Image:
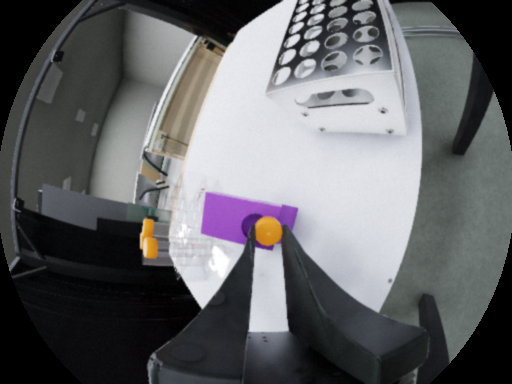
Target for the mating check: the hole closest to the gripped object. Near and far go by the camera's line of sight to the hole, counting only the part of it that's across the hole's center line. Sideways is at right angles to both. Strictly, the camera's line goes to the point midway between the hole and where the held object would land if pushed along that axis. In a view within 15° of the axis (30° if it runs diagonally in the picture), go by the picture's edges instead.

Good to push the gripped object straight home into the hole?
No. Tilt the gripped object's back end 10° left, pivoting on its leading end. Shift the gripped object 9 mm left and 5 mm farther from the camera. Then guide it straight in.
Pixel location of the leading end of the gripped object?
[267, 228]
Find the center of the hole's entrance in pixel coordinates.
[255, 227]
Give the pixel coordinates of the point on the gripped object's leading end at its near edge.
[273, 217]
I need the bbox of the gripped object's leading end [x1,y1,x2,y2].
[254, 216, 280, 240]
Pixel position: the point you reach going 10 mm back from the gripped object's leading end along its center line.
[268, 233]
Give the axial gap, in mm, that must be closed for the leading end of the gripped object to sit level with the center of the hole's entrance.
Unclear at this size: probably 2 to 18 mm. A closer look would settle it.
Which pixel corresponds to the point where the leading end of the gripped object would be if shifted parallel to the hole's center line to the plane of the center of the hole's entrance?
[268, 227]
